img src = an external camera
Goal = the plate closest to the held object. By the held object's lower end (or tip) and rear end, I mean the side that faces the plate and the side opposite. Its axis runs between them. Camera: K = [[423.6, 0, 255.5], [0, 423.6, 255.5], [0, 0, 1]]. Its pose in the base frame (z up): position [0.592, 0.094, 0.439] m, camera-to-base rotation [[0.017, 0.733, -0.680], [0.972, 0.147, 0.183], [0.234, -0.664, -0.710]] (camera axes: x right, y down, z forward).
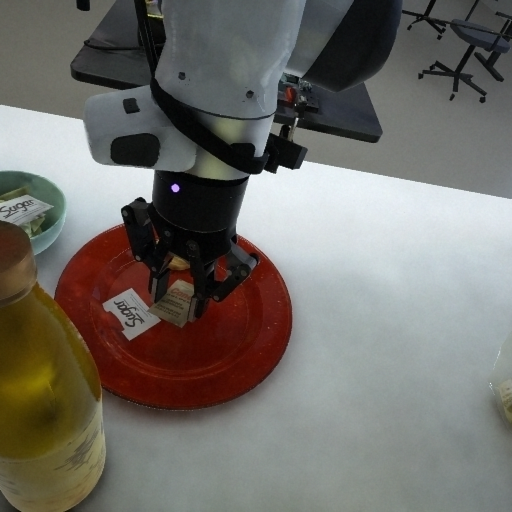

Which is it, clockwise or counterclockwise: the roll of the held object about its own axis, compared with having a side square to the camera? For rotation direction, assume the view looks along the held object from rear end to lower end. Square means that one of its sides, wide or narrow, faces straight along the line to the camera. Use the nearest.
Clockwise
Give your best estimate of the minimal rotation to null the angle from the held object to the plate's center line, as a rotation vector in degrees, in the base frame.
[0, 8, 0]
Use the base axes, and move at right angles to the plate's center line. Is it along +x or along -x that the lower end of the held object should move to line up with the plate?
-x
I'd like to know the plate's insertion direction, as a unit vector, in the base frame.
[0.00, 0.00, -1.00]
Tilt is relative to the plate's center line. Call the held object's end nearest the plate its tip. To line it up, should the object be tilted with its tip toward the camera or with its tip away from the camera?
Tilt it 8.0° with its tip away from the camera.
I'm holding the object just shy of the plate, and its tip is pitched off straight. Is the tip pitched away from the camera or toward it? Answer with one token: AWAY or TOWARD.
TOWARD
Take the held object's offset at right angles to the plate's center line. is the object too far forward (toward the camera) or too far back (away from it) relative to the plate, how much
too far forward, 22 mm
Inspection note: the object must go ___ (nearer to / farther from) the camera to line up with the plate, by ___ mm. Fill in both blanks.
Farther from, 22 mm
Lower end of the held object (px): (180, 302)
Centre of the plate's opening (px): (180, 296)
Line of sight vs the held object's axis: 44.3 deg
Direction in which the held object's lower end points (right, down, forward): [-0.23, 0.76, 0.61]
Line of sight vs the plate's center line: 36.9 deg
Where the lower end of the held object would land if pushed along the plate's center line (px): (178, 312)
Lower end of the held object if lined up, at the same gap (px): (182, 285)
